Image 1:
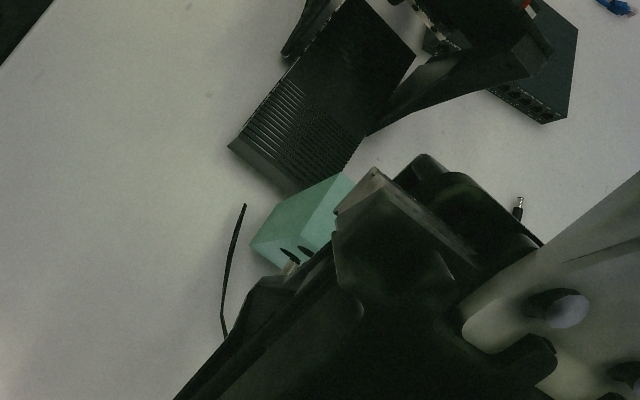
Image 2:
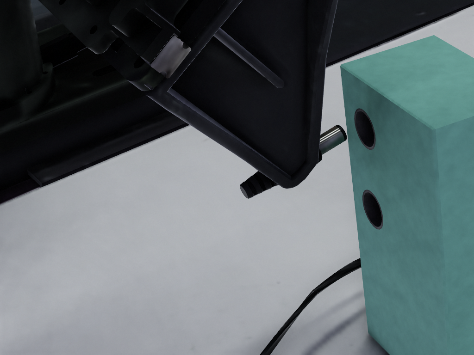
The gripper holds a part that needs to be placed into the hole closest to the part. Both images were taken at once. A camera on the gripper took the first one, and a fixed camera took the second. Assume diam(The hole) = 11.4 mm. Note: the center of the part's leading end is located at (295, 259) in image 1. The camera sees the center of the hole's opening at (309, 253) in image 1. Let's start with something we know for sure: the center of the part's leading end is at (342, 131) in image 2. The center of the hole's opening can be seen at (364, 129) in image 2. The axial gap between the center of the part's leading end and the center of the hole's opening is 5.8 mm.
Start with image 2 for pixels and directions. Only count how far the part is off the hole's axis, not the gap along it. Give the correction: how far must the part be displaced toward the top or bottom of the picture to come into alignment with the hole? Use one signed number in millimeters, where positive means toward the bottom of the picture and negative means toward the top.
+1.3 mm
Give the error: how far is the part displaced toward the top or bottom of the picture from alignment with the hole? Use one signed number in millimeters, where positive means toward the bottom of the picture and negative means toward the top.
-1.3 mm
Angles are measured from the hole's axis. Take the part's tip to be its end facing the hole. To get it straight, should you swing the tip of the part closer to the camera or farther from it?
farther
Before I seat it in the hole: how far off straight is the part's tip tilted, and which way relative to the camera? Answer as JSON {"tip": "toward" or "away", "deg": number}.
{"tip": "toward", "deg": 4}
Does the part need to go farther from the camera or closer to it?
Closer to the camera, by 3.6 mm.
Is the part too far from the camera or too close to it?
Too far from the camera, by 3.6 mm.
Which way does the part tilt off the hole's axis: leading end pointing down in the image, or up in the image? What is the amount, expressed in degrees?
Up, 12°
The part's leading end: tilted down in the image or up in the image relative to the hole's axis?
Up
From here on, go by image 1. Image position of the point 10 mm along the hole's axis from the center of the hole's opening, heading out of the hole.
(297, 272)
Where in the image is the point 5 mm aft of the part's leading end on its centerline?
(289, 269)
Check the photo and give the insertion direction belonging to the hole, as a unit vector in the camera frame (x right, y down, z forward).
[0.52, -0.79, 0.34]
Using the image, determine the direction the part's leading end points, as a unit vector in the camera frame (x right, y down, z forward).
[0.55, -0.83, 0.12]
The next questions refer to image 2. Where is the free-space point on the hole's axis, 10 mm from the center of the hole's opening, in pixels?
(335, 138)
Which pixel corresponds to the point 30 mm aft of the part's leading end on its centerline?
(260, 181)
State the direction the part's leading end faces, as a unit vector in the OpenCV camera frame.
[0.83, -0.51, 0.23]
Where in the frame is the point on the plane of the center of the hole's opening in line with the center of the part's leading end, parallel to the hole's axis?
(358, 126)
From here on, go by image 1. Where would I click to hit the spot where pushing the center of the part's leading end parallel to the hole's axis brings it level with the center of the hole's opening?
(302, 249)
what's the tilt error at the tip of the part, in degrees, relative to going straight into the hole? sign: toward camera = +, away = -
+13°
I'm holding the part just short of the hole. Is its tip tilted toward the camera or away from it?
Toward the camera.
